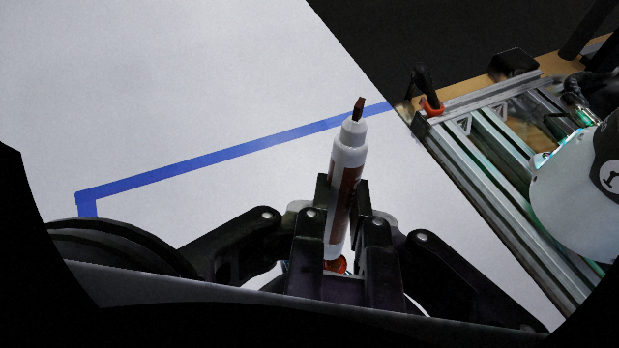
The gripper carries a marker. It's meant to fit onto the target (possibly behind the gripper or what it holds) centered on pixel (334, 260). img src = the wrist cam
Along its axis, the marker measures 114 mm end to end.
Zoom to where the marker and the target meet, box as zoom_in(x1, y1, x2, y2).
zoom_in(270, 180, 370, 280)
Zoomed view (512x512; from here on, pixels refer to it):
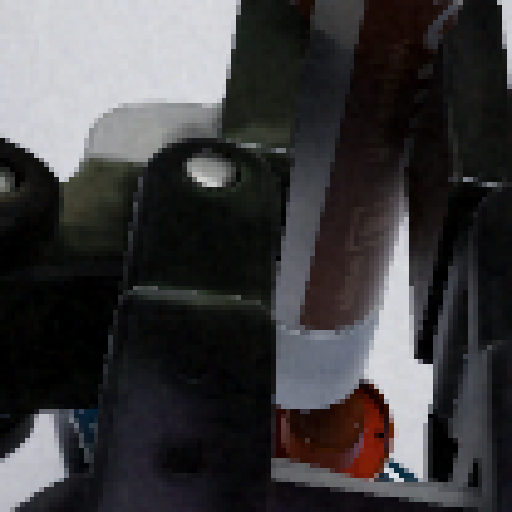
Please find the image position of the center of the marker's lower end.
[298, 350]
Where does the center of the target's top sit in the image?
[327, 412]
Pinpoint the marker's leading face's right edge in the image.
[366, 367]
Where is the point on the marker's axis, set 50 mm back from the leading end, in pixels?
[353, 92]
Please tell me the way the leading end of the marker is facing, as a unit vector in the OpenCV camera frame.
[-0.08, 0.72, 0.69]
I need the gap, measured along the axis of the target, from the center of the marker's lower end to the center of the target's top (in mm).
4.0 mm
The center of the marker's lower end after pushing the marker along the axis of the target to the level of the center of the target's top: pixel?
[296, 362]
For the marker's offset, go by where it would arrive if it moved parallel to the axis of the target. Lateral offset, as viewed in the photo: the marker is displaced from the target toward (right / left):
Left
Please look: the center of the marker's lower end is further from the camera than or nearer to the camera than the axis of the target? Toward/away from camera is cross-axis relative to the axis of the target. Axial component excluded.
further
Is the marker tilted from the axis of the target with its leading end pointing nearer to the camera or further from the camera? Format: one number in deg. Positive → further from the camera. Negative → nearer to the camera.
-11
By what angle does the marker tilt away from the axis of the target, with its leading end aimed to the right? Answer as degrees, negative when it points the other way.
0
